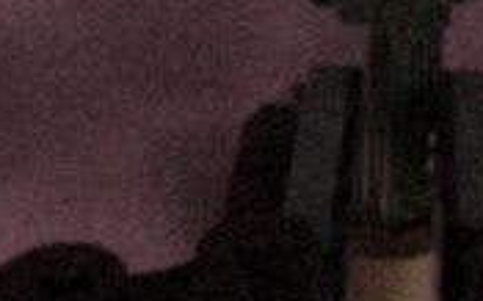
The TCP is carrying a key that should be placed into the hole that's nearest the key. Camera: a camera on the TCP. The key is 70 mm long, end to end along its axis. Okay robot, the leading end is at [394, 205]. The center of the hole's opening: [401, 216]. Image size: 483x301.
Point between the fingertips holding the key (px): [398, 165]
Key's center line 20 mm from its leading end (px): [398, 109]
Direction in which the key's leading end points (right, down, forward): [0.03, 0.66, 0.75]
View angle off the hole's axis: 55°
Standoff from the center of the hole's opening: 4.2 mm
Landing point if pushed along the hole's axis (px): [398, 231]
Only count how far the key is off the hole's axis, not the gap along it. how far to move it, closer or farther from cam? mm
farther, 3.4 mm
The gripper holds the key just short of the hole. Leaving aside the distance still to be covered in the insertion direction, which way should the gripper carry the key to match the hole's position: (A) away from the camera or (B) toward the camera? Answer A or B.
A
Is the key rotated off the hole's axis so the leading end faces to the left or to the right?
Left
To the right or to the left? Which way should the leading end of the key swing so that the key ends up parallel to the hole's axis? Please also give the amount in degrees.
6° right
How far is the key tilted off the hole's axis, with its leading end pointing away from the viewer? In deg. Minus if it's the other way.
20
